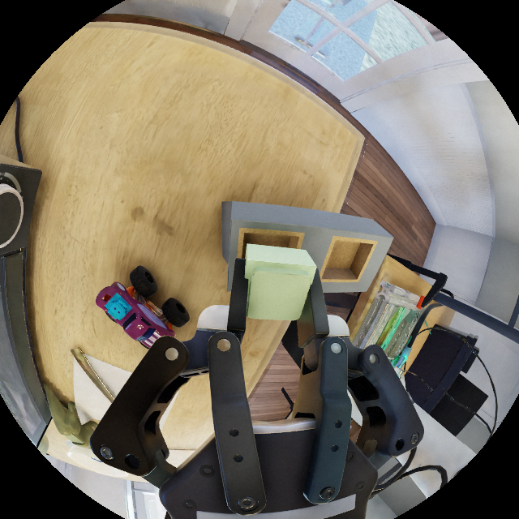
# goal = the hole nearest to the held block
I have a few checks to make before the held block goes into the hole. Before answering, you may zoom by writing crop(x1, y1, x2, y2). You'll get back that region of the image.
crop(210, 220, 340, 350)
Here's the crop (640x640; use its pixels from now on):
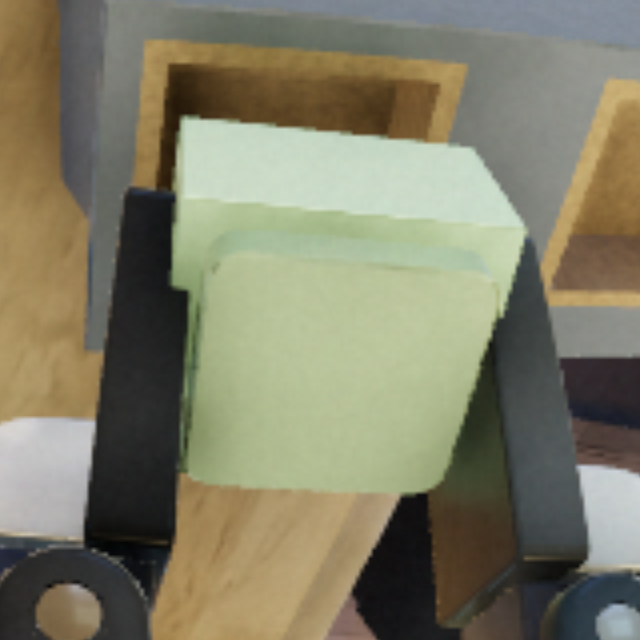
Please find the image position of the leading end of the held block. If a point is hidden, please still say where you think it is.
[308, 261]
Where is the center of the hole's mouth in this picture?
[287, 186]
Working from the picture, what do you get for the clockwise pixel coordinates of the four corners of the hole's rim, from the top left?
[168, 62], [441, 82], [385, 288], [146, 280]
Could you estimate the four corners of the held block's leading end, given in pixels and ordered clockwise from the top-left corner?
[181, 116], [474, 147], [414, 382], [153, 364]
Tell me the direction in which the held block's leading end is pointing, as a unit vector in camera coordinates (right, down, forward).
[-0.06, -0.43, 0.90]
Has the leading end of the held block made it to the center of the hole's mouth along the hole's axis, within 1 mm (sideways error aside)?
no
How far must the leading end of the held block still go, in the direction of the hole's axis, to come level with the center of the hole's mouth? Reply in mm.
14.7 mm
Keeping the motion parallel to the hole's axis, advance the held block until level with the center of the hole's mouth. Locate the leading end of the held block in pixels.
[289, 186]
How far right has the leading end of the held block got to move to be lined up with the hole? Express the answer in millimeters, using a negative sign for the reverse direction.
-0.3
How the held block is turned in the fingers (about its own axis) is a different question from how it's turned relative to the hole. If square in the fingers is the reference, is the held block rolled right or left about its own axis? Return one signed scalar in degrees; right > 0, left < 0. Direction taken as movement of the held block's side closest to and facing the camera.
-1
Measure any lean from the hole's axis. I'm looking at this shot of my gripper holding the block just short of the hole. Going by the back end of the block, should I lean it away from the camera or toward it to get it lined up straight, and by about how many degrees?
Away from the camera, 10°
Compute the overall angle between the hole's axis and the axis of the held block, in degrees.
10
